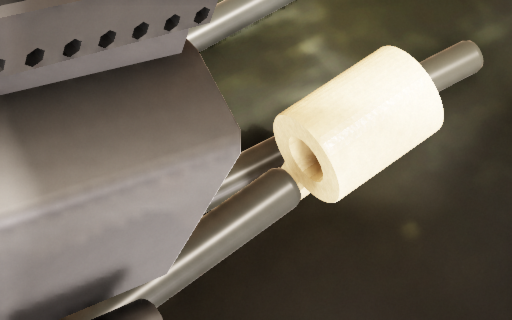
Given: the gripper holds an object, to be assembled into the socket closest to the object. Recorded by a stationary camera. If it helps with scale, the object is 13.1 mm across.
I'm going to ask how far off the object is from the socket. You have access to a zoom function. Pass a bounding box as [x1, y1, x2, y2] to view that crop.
[150, 70, 370, 290]
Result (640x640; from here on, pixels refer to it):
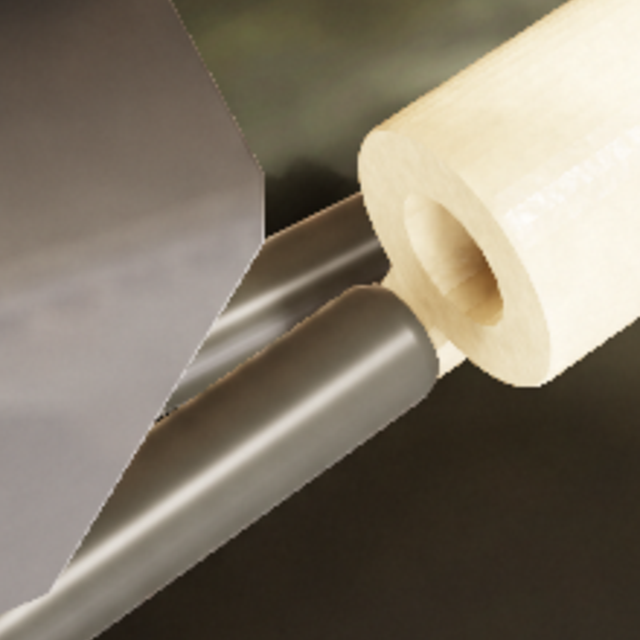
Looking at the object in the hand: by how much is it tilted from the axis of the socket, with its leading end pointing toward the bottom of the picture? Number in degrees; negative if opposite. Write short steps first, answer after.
Leading end at [402, 332]
30 mm back along its center line: [168, 499]
If it were straight, that would be at [163, 495]
The difference has a component of 5.3 px toward the bottom of the picture
At about 10.29 px/mm, that's 5.3 / 10.29 = 0.5 mm
Its tail end leans asin(0.5 / 30) = 1° that way, so its leading end points toward the top of the picture
Final answer: -1
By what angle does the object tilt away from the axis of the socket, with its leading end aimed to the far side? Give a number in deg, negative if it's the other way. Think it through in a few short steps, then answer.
If it were straight, the object would be seen about 70° from end-on
It's seen about 68° from end-on
Its tail end leans 70 - 68 = 2° to the near side, so its leading end points to the far side
Final answer: 2
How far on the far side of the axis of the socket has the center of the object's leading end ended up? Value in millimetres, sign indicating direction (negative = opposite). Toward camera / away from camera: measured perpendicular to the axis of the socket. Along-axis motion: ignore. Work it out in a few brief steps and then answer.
Leading end at [402, 332], socket at [452, 260]
Gap along the axis ≈ 8.3 mm
Pushed straight in, it lands at [465, 288]
Its miss has a component of 5.6 px to the far side
Scale that way ≈ 3.66 px/mm
Offset = 5.6 / 3.66 = 1.5 mm
Final answer: 1.5
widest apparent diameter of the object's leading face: 127 px
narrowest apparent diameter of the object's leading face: 47 px
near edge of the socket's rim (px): [477, 242]
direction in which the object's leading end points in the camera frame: [0.77, -0.53, 0.36]
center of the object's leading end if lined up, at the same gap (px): [388, 303]
